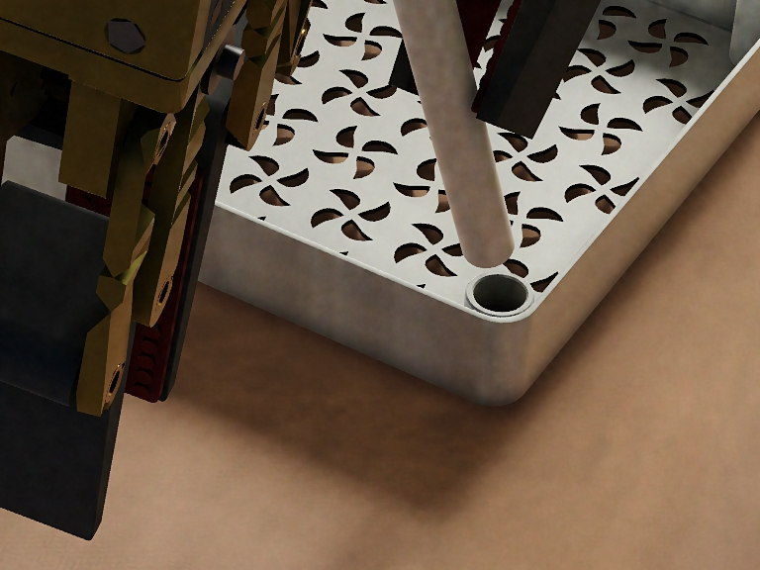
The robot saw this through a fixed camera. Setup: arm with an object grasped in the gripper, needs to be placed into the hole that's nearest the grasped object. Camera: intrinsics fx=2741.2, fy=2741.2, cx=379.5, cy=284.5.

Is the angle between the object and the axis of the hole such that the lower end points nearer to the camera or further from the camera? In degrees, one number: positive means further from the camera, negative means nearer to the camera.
+18
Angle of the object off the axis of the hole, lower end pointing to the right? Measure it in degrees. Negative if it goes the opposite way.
+10
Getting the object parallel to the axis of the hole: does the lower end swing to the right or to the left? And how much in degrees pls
Left, 10 deg
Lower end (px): (488, 246)
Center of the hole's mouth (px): (499, 293)
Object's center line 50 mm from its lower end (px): (456, 122)
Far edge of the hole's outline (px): (501, 275)
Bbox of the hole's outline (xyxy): [473, 275, 526, 311]
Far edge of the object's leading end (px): (488, 223)
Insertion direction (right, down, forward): [-0.04, 0.75, 0.66]
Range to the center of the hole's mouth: 63.3 cm
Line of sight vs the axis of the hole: 49 deg
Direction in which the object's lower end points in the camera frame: [0.17, 0.51, 0.84]
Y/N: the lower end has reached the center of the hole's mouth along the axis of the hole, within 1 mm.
No
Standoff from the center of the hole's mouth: 13.6 mm
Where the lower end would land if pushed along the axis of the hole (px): (484, 290)
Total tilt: 21 deg
